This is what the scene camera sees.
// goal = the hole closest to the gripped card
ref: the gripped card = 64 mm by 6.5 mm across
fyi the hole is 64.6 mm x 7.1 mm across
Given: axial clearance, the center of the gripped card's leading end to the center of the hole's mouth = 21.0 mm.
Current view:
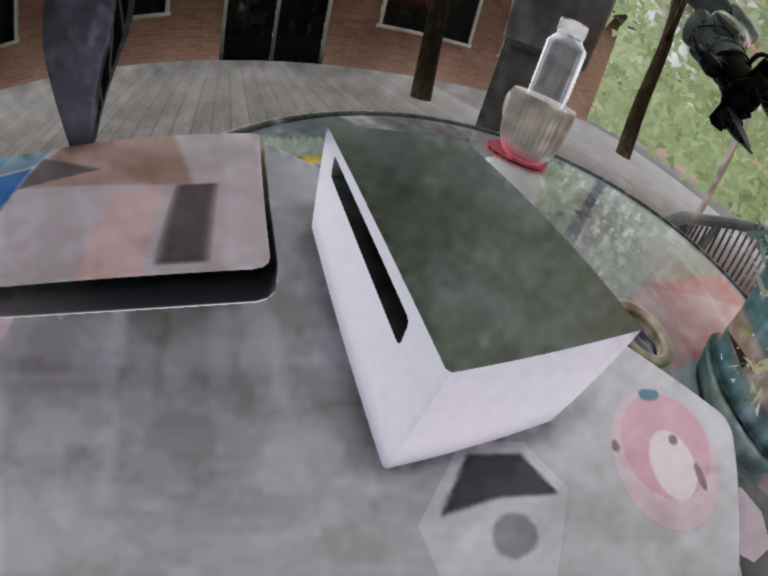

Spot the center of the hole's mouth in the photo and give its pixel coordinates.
x=358, y=226
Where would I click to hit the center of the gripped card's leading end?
x=267, y=191
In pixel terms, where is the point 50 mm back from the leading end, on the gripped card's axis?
x=61, y=205
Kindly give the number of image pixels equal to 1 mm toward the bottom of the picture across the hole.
4.3
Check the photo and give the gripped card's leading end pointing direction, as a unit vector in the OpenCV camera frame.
[0.93, -0.06, 0.36]
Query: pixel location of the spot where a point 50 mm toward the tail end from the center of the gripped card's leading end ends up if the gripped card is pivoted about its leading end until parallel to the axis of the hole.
x=61, y=202
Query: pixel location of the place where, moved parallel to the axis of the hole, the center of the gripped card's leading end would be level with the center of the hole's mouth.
x=357, y=193
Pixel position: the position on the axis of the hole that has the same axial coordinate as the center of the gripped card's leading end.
x=267, y=227
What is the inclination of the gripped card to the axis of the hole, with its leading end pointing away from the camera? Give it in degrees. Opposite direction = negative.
0
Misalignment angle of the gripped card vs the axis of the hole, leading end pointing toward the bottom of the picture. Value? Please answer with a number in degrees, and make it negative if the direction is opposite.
-1
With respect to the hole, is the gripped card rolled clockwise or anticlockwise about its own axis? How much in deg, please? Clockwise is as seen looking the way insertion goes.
anticlockwise, 2 deg
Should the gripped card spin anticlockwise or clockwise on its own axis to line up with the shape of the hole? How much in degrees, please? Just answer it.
clockwise, 2 deg
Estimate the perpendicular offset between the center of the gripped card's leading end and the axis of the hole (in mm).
8.0 mm
